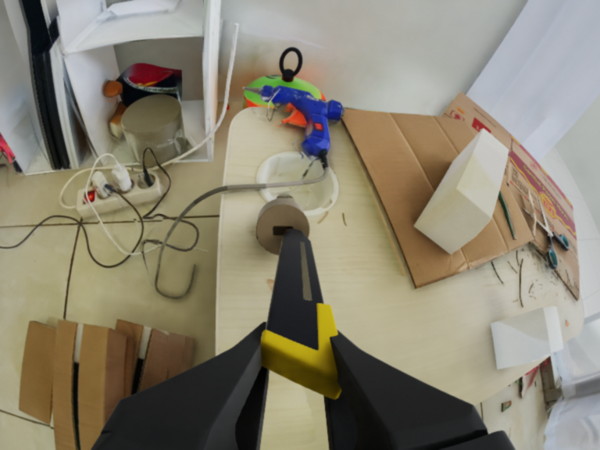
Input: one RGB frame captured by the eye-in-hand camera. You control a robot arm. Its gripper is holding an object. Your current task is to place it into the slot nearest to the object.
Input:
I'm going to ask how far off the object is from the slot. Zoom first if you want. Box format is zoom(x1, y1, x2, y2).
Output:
zoom(230, 180, 330, 280)
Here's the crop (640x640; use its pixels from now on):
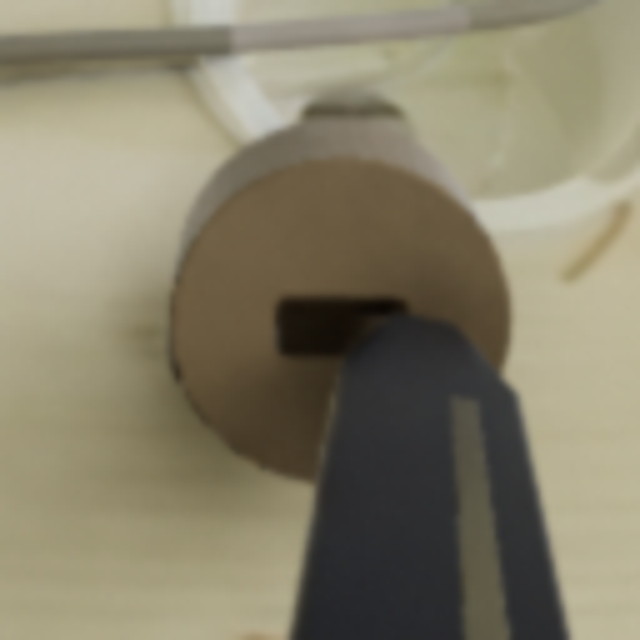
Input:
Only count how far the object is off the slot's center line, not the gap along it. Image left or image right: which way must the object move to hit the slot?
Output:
Image left
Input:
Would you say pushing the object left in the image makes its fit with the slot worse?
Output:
No
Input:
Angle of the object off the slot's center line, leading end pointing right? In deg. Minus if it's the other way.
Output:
6
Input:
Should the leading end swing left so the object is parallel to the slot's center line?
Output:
yes
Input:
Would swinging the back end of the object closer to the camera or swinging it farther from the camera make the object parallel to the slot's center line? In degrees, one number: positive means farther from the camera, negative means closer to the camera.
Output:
0
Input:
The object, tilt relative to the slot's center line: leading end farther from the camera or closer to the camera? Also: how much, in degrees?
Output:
0 deg
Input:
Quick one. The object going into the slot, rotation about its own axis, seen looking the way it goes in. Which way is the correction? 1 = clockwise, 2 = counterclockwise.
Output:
2
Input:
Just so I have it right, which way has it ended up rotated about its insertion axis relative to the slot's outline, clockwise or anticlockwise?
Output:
Clockwise
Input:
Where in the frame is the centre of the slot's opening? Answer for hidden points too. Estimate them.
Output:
(341, 327)
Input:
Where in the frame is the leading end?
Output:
(423, 328)
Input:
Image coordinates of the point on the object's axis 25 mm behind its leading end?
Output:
(424, 408)
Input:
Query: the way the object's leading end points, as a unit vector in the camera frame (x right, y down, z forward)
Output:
[-0.02, -0.30, 0.95]
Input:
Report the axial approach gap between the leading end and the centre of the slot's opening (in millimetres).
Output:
2
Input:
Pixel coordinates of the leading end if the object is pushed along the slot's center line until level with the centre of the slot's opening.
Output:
(421, 322)
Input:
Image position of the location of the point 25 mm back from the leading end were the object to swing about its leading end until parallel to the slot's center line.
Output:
(447, 401)
